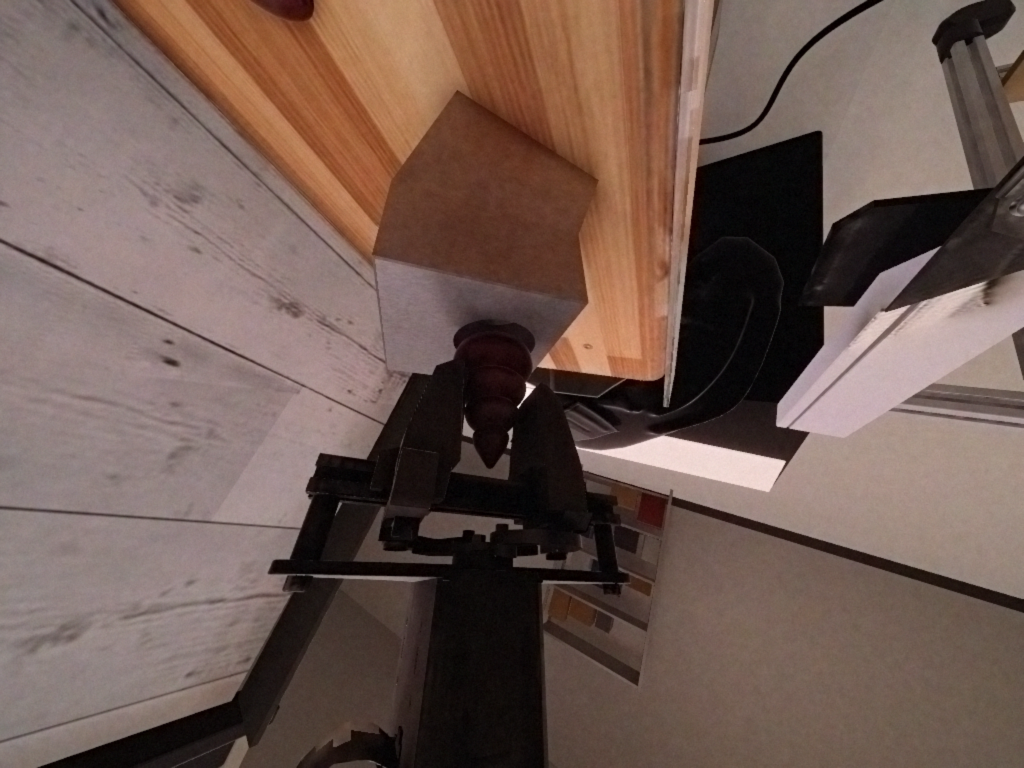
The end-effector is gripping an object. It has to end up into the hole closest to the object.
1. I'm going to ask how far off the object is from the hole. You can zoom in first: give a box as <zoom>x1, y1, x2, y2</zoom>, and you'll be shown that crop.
<zoom>360, 260, 640, 540</zoom>
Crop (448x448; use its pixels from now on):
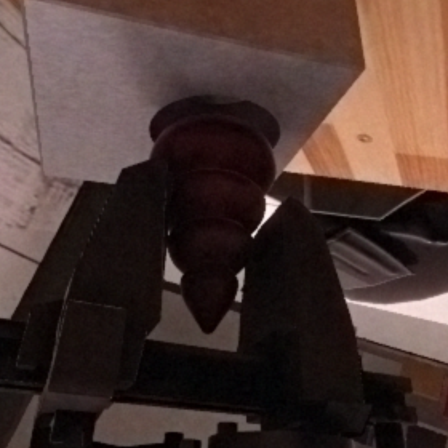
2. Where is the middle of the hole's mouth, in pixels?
(215,135)
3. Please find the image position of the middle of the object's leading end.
(213,148)
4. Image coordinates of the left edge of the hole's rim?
(149,133)
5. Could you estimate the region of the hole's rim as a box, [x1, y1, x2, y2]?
[149, 94, 280, 166]
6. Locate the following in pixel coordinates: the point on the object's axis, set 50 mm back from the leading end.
(208,322)
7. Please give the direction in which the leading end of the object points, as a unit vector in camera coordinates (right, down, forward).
[-0.01, -0.82, 0.57]
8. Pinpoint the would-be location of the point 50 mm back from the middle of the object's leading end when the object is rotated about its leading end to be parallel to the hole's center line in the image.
(209,331)
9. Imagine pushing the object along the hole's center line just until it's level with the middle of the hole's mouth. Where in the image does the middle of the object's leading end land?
(213,134)
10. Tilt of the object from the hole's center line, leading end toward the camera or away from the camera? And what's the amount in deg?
away, 9°
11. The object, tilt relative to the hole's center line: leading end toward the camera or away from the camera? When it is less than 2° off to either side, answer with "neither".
away
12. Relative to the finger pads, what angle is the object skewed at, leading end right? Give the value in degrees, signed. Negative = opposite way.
-1
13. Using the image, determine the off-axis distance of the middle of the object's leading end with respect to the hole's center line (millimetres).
0 mm
